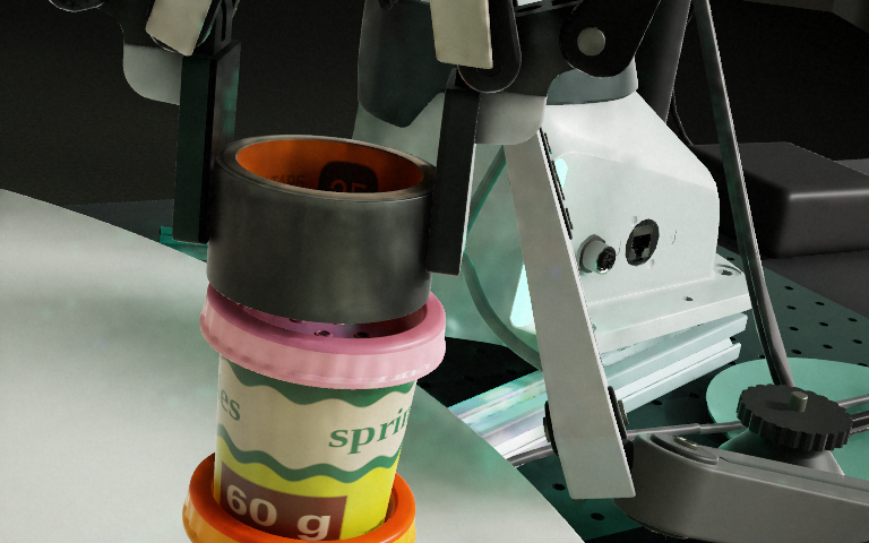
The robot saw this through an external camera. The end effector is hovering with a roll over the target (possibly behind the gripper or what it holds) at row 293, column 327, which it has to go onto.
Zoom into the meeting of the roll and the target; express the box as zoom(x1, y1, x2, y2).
zoom(70, 20, 570, 520)
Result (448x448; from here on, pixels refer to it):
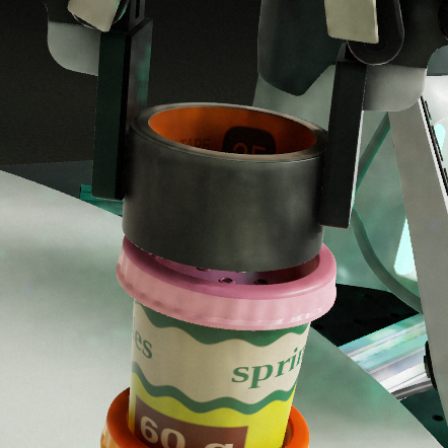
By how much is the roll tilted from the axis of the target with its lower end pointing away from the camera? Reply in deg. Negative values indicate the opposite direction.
-1
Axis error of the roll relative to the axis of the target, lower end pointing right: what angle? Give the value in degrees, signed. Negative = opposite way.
+1
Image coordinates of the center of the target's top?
(230, 245)
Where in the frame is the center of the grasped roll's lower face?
(222, 234)
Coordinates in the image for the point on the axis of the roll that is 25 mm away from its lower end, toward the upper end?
(232, 130)
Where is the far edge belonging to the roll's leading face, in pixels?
(226, 201)
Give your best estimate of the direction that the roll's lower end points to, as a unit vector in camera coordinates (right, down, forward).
[-0.12, 0.93, 0.34]
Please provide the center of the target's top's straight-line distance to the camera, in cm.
30.2 cm
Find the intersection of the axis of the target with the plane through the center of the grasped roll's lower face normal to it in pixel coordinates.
(231, 234)
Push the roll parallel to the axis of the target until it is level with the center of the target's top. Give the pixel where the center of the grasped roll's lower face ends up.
(221, 245)
